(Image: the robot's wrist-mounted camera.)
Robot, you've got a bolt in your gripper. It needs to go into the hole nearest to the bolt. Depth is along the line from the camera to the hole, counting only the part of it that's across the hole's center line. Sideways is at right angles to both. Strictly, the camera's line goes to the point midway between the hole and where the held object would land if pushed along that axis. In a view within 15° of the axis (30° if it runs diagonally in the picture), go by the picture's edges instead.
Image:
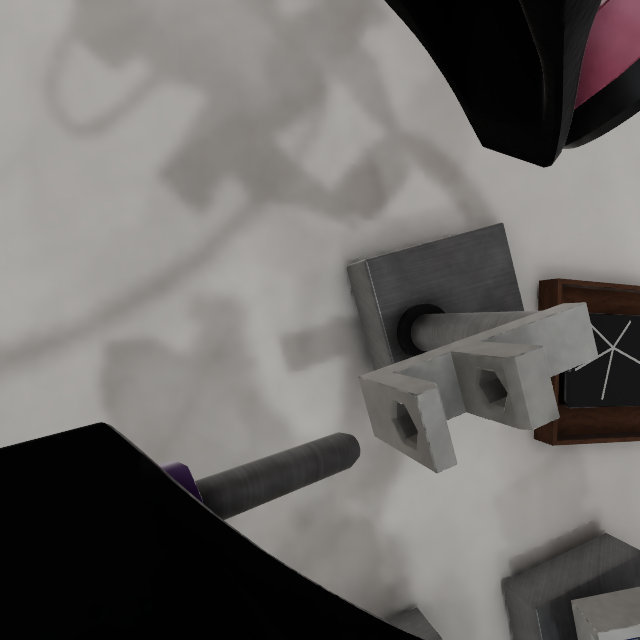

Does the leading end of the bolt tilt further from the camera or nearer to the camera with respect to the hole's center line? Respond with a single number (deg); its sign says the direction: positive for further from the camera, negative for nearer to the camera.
22

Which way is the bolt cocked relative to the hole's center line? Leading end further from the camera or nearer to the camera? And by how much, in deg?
22 degrees further
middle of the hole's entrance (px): (403, 424)
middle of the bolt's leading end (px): (352, 446)
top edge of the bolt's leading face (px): (346, 431)
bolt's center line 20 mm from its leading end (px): (276, 475)
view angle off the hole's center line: 68 degrees
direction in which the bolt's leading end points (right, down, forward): [0.79, -0.10, 0.61]
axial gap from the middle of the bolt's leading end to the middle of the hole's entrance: 13.5 mm
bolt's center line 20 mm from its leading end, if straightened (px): (267, 481)
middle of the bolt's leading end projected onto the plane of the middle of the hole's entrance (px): (404, 425)
